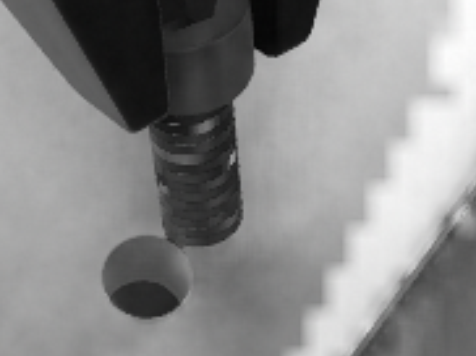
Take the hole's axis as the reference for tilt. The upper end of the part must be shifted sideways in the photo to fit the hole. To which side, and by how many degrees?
Right, 11°
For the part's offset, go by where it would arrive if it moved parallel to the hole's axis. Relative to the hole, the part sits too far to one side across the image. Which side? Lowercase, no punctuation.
right
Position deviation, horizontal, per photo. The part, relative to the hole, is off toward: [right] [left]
Right
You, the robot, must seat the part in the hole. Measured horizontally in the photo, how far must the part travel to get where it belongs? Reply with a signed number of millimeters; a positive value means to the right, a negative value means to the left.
-4.7 mm
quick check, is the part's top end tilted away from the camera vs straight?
yes
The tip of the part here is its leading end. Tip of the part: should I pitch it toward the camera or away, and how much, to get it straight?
Away, 21°
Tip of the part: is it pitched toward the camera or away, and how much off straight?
Toward, 21°
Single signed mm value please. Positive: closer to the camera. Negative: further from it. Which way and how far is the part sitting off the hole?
-4.7
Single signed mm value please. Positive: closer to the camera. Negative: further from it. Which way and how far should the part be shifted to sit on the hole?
4.7
